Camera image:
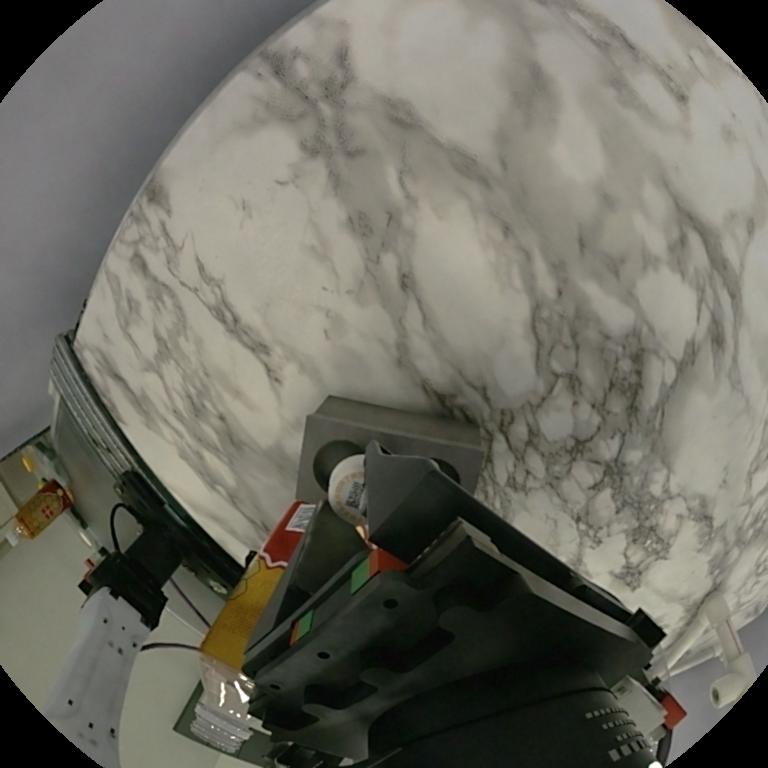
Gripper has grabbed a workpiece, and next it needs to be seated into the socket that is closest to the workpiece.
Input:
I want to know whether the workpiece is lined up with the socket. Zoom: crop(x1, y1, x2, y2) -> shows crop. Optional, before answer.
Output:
crop(270, 400, 450, 580)
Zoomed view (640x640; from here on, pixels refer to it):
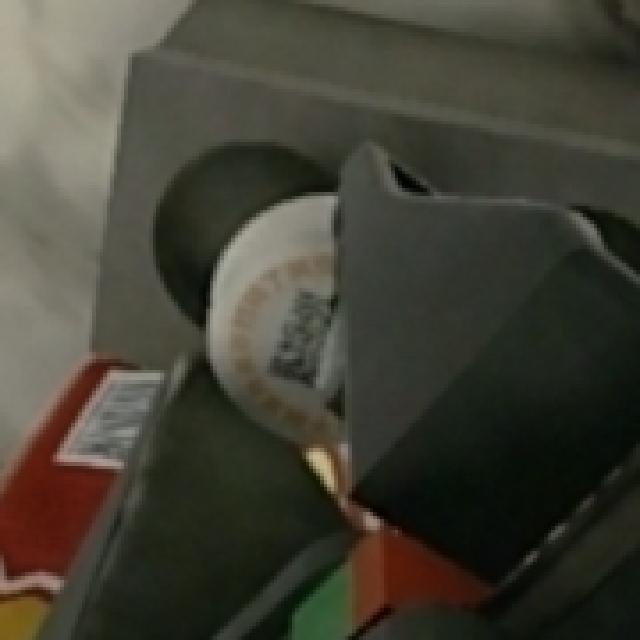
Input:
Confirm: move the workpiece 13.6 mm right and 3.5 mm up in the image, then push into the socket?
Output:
No. That move goes the wrong way. Swing the workpiece's tail end 9.7° left and 5.3° up in the image, pivoting on its leading end. Move the workpiece 13.6 mm left and 3.5 mm up in the image. Then guide it straight in.
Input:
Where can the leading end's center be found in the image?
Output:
(331, 305)
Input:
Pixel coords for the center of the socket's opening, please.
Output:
(255, 248)
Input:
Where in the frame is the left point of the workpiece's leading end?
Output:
(213, 306)
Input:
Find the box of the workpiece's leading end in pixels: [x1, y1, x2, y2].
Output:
[213, 194, 449, 408]
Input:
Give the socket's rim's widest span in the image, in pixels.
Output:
219 px
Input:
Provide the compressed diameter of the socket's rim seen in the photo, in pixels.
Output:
201 px
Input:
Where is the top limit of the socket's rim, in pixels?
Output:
(253, 140)
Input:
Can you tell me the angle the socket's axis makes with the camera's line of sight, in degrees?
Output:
20.9°
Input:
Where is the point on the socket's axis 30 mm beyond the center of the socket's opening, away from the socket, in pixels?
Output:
(194, 311)
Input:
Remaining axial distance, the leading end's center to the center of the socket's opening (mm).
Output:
14.1 mm
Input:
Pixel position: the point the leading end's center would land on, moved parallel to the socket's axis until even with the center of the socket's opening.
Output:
(349, 275)
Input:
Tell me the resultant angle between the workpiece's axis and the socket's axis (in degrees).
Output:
11.1°
